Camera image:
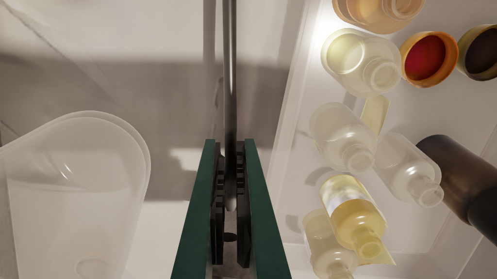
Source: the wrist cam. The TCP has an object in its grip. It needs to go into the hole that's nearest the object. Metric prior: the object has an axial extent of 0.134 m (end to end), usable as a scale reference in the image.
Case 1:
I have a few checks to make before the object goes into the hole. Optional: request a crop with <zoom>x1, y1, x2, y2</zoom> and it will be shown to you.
<zoom>170, 140, 280, 250</zoom>
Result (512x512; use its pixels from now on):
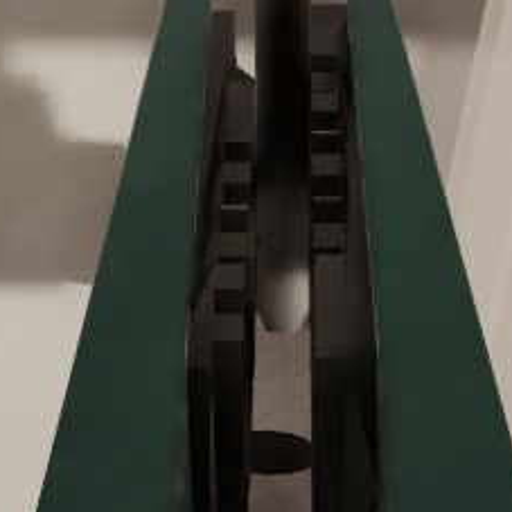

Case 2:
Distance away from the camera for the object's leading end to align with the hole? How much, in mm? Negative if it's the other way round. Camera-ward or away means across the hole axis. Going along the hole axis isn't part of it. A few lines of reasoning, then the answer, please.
Leading end at (285, 330), hole at (268, 452)
Gap along the axis ≈ 9.0 mm
Pushed straight in, it lands at (273, 400)
Its miss has a component of 52.3 px farther from the camera
Scale that way ≈ 6.83 px/mm
Offset = 52.3 / 6.83 = 7.7 mm
So: -7.7

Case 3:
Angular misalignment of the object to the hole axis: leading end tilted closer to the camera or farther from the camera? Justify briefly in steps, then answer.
If it were straight, the object would be seen about 52° from end-on
It's seen about 60° from end-on
Its rear end leans 60 - 52 = 8° farther from the camera, so its leading end points closer to the camera
So: Closer
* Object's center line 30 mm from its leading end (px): (283, 48)
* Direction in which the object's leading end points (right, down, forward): [-0.01, 0.96, 0.29]
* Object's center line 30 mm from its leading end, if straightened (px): (329, 70)
